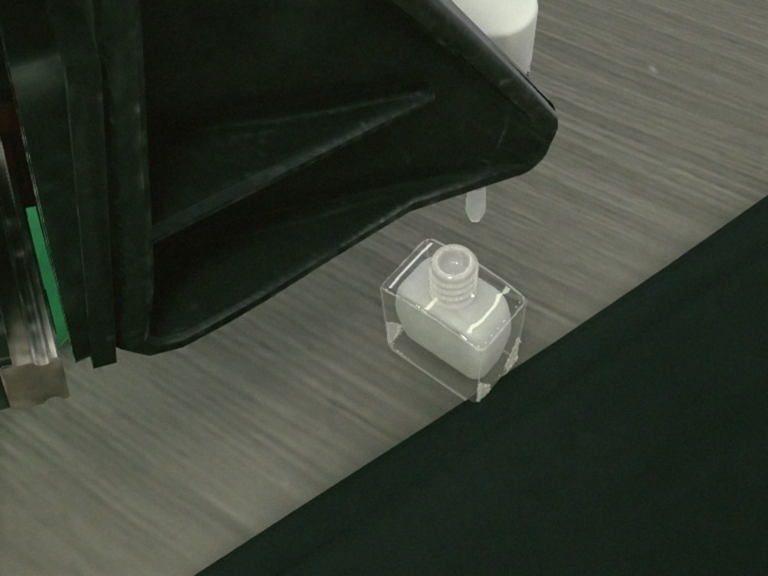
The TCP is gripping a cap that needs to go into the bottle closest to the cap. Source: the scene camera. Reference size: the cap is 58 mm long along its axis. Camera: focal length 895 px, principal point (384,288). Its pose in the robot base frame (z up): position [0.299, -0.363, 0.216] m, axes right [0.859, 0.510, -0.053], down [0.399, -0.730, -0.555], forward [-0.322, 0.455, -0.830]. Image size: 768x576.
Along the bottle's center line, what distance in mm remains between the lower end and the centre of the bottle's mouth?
18.3 mm
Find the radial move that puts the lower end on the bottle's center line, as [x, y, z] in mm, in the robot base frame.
[-4.7, -0.6, 0.0]
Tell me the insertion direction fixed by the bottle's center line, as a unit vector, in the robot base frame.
[0.00, 0.00, -1.00]
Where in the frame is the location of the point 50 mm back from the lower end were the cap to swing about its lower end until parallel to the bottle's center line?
(483,36)
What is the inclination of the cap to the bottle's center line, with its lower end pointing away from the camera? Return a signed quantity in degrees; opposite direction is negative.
1
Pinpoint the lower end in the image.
(474,218)
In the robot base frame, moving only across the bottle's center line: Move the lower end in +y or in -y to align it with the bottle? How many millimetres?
-y, 0.6 mm
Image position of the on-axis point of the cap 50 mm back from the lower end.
(487,37)
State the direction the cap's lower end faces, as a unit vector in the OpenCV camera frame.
[0.04, 0.55, 0.84]
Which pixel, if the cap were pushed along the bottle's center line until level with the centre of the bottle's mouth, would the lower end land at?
(472,266)
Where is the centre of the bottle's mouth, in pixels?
(453,260)
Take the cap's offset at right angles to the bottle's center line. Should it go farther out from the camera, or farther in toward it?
Farther out from the camera, 1.6 mm.
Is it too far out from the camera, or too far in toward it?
Too far in toward the camera, 1.6 mm.
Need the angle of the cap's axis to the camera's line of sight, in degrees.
38 degrees
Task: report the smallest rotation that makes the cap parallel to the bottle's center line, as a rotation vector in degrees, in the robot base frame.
[0, -1, 0]
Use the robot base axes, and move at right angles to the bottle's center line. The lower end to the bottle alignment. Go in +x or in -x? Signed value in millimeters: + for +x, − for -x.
-4.7
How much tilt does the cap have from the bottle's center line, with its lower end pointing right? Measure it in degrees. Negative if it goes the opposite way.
-1
